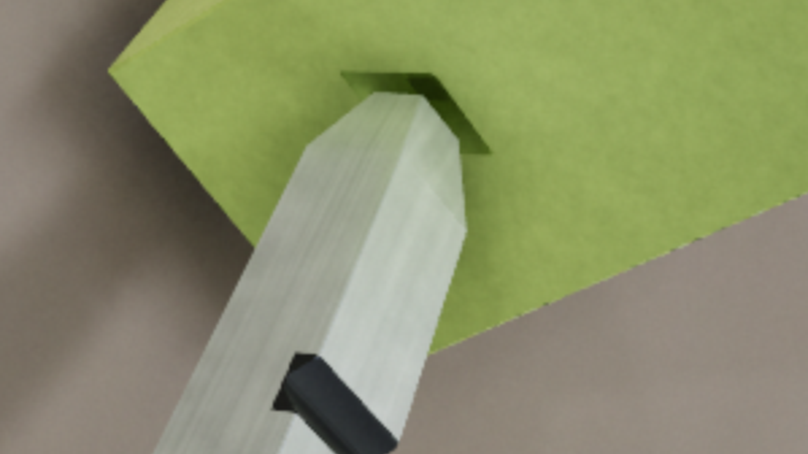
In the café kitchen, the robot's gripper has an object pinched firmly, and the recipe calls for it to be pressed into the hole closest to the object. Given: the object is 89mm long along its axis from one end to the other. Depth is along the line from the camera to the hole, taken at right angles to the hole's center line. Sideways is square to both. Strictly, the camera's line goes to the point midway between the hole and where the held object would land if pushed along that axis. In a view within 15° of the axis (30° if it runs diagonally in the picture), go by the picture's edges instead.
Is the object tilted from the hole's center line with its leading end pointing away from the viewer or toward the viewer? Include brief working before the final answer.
If it were straight, the object would be seen about 33° from end-on
It's seen about 38° from end-on
Its rear end leans 38 - 33 = 5° away from the viewer, so its leading end points toward the viewer
So: toward
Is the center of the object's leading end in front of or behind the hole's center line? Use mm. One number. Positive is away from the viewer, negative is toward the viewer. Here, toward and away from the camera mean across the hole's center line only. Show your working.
Leading end at x=416, y=115, hole at x=416, y=113
Gap along the axis ≈ 3.0 mm
Pushed straight in, it lands at x=423, y=100
Its miss has a component of 14.2 px toward the viewer
Scale that way ≈ 8.26 px/mm
Offset = 14.2 / 8.26 = 1.7 mm
So: -1.7
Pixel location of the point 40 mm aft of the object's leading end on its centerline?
x=296, y=412
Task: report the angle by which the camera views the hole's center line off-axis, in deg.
33°
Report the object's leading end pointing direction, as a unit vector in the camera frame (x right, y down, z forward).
[0.21, -0.56, 0.80]
